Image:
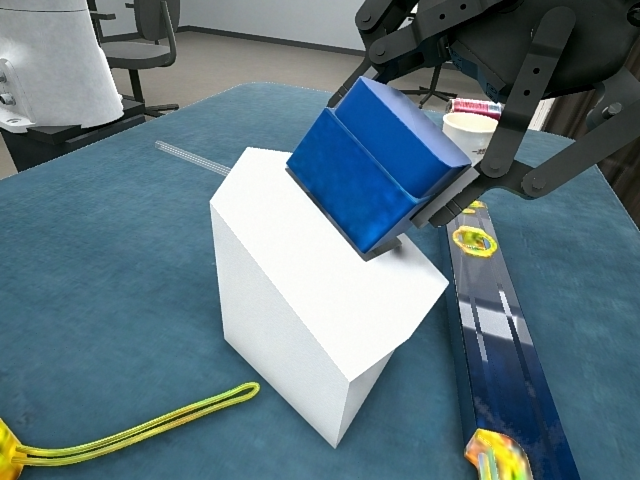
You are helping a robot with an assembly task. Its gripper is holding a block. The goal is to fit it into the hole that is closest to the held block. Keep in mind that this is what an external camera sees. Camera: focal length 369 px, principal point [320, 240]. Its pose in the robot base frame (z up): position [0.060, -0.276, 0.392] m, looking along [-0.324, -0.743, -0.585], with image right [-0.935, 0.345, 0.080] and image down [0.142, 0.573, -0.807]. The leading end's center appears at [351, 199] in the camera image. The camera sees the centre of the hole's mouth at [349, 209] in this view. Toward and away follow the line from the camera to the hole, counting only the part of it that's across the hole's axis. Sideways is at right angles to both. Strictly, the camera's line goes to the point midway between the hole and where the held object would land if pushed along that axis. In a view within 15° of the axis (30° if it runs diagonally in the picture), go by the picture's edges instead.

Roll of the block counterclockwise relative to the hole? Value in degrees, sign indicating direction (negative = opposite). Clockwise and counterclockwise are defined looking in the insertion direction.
1
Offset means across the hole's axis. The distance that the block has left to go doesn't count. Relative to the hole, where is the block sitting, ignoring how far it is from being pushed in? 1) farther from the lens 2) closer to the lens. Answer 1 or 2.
1
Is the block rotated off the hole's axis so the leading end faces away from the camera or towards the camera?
Away
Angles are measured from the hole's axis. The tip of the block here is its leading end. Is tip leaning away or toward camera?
away
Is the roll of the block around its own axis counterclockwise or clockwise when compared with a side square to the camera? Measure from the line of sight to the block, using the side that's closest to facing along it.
Clockwise
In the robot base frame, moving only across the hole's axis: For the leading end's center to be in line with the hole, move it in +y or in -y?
+y
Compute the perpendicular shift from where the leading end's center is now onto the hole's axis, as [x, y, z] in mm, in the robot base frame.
[0.4, 4.3, -0.6]
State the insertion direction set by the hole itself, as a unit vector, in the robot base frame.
[0.53, -0.16, -0.83]
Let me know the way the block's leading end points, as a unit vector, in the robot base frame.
[0.46, -0.23, -0.86]
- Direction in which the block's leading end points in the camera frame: [-0.57, 0.63, 0.53]
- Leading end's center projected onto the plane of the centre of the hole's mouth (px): [346, 204]
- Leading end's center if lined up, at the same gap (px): [354, 204]
